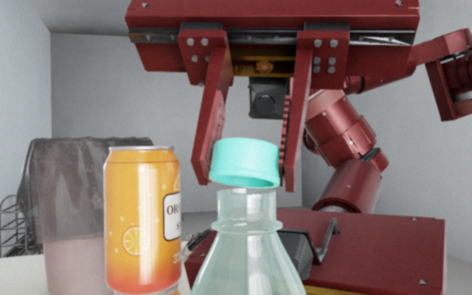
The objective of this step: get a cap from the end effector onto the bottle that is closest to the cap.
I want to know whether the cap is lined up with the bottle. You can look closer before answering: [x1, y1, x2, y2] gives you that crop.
[190, 130, 340, 280]
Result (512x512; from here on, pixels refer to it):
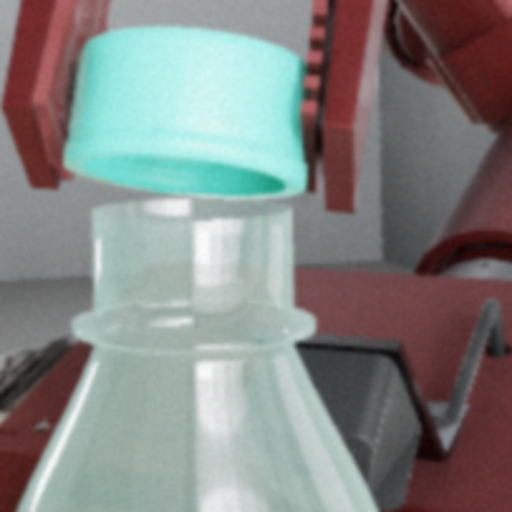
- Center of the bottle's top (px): (193, 316)
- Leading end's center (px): (183, 177)
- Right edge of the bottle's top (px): (316, 315)
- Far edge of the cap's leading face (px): (181, 195)
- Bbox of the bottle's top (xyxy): [72, 296, 315, 340]
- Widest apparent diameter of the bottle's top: 243 px
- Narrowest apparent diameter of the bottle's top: 44 px
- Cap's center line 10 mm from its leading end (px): (191, 106)
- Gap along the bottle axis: 20 mm
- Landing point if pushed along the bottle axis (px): (186, 319)
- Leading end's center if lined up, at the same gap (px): (191, 175)
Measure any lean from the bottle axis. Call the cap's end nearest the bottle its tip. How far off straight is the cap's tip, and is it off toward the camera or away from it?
14°, toward the camera
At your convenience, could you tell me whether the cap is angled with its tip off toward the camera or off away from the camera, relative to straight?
Toward
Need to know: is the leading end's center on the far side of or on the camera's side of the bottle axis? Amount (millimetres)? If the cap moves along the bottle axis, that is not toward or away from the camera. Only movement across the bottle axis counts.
2 mm to the camera's side
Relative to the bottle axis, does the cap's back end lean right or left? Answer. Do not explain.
Right
